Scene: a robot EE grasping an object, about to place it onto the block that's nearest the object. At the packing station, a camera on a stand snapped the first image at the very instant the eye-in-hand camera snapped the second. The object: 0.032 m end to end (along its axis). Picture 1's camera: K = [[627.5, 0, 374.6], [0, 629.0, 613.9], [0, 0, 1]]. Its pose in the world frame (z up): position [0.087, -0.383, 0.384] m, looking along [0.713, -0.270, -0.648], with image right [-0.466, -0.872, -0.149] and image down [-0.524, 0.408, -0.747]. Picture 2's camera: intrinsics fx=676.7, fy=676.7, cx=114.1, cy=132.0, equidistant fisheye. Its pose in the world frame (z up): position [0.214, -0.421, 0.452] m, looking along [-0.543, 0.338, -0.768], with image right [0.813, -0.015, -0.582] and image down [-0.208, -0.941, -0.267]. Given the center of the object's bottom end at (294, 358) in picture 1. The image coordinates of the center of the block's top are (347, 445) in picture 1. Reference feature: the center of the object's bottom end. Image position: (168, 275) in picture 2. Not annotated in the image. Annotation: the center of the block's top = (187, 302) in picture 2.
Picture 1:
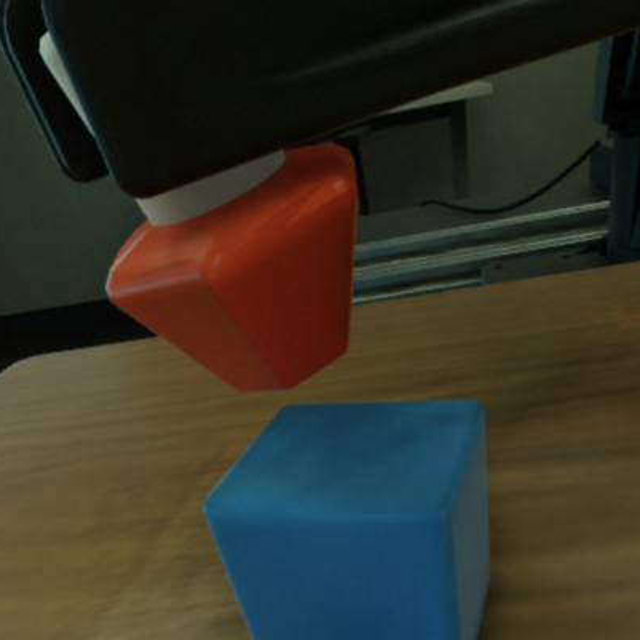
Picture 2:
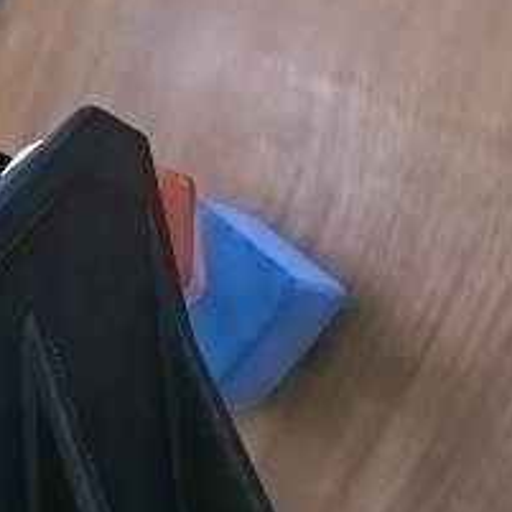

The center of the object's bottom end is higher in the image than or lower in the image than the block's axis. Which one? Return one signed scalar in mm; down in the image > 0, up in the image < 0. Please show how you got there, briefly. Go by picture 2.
Leading end at (168, 275), block at (187, 302)
Gap along the axis ≈ 11.1 mm
Pushed straight on, it lands at (202, 281)
Its miss has a component of 22.6 px up in the image
Scale that way ≈ 5.74 px/mm
Offset = 22.6 / 5.74 = 3.9 mm
So: -3.9

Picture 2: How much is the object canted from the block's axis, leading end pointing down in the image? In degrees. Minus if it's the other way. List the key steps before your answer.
Leading end at (168, 275)
10 mm back along its center line: (132, 254)
If it were straight, that would be at (133, 268)
The difference has a component of 14.1 px up in the image
At about 6.76 px/mm, that's 14.1 / 6.76 = 2.1 mm
Its rear end leans asin(2.1 / 10) = 12° that way, so its leading end points down in the image
So: 12

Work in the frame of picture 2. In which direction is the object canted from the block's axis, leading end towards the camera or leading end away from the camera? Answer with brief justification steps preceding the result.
Leading end at (168, 275)
10 mm back along its center line: (132, 254)
If it were straight, that would be at (133, 268)
The difference has a component of 4.0 px away from the camera
At about 5.59 px/mm, that's 4.0 / 5.59 = 0.7 mm
Its rear end leans asin(0.7 / 10) = 4° that way, so its leading end points towards the camera
So: towards

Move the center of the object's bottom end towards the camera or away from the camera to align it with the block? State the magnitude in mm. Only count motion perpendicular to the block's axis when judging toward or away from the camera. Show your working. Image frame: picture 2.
Picture 2: leading end at (168, 275), block at (187, 302)
Picture 1: leading end at (294, 358), block at (347, 445)
Let g be the gap along the axis, d the offset away from picture 2's camera, and s the offset downward in picture 2
s ≈ -3.9 mm
In picture 2 it looks 3.5 mm out along the axis: 0.5 g + 0.87 d + 0.03 s = 3.5
In picture 1 it looks 10.7 mm out along the axis: 0.91 g - 0.42 d + 0.07 s = 10.7
Solving: g = 11.0 mm, d = -2.2 mm
So: away, 2.2 mm

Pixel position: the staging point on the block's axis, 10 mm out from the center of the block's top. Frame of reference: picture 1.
(332, 365)

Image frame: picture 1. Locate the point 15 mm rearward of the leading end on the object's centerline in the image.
(231, 220)

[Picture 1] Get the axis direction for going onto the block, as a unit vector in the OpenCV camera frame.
[0.15, 0.75, 0.65]

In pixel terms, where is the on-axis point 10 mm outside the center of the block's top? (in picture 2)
(157, 298)

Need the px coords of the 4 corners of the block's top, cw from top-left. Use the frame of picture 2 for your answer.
(184, 186), (300, 283), (188, 421), (92, 315)

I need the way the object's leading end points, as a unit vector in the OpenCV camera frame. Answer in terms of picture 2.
[0.59, 0.46, 0.66]

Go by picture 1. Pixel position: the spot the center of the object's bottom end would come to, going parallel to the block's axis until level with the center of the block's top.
(314, 446)
